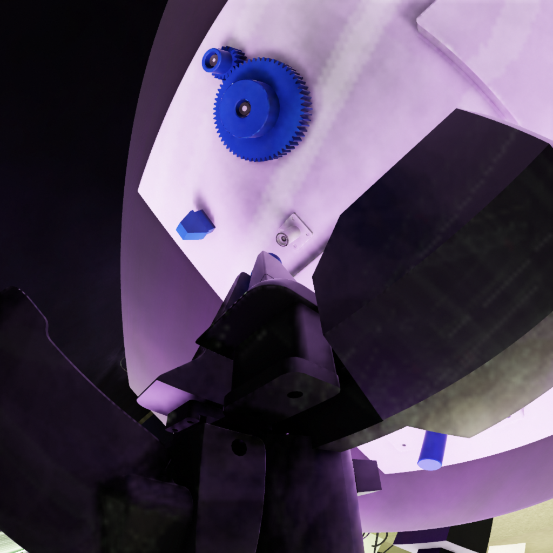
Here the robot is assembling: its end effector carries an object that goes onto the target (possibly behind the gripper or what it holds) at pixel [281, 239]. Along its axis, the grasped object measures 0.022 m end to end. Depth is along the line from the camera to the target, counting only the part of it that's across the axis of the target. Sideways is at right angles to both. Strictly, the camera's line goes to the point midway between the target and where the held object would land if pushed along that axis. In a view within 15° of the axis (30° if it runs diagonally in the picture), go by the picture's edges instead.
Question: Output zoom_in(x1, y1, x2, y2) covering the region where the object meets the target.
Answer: zoom_in(230, 200, 330, 300)
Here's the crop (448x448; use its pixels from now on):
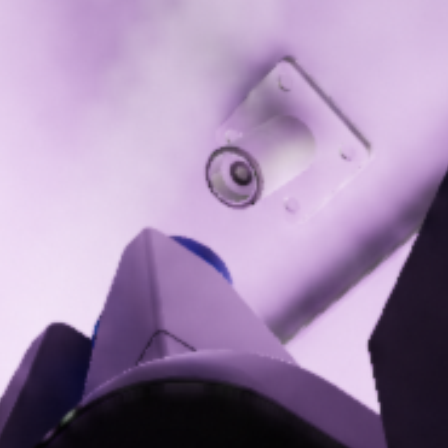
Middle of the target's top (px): (232, 178)
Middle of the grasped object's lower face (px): (175, 287)
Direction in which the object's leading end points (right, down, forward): [0.15, -0.48, 0.86]
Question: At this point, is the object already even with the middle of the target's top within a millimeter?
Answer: No
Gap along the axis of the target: 14.0 mm
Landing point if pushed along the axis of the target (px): (234, 246)
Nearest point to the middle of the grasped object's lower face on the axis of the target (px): (171, 216)
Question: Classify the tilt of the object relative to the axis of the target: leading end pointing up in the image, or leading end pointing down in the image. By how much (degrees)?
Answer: Up, 14.4°
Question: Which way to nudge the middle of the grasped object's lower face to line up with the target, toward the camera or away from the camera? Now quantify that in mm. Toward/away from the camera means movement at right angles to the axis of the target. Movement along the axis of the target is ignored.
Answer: Toward, 5.8 mm
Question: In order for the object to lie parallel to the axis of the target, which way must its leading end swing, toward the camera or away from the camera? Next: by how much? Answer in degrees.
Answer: Toward, 17.6°
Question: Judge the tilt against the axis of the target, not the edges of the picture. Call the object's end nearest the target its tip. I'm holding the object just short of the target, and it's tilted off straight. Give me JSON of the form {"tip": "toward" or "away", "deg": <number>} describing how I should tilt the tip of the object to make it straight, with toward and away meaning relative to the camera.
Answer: {"tip": "toward", "deg": 17.6}
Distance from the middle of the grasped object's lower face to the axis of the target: 9.3 mm
